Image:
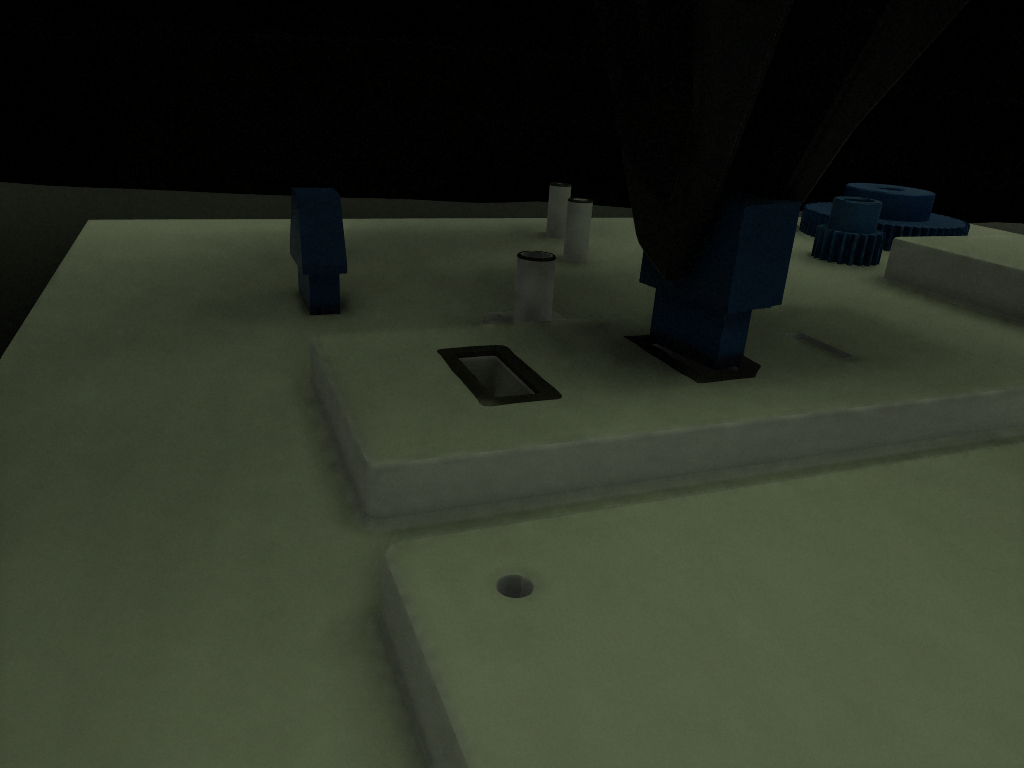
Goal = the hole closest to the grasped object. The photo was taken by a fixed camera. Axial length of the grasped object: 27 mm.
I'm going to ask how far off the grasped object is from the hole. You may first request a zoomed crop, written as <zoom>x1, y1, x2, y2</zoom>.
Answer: <zoom>590, 150, 870, 430</zoom>
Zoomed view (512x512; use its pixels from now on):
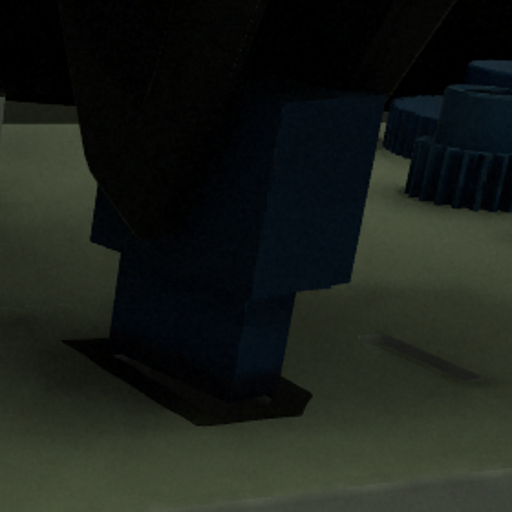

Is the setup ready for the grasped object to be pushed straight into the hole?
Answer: Yes. It's lined up and straight, so guide it straight in.

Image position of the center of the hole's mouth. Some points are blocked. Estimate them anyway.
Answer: (195, 374)

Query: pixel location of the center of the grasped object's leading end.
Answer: (197, 368)

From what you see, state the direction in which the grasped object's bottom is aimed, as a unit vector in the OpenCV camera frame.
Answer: [-0.05, 0.93, 0.37]

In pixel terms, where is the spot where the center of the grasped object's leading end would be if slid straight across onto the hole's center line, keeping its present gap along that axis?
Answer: (196, 369)

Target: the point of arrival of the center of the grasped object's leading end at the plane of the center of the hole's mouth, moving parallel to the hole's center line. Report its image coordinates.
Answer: (196, 373)
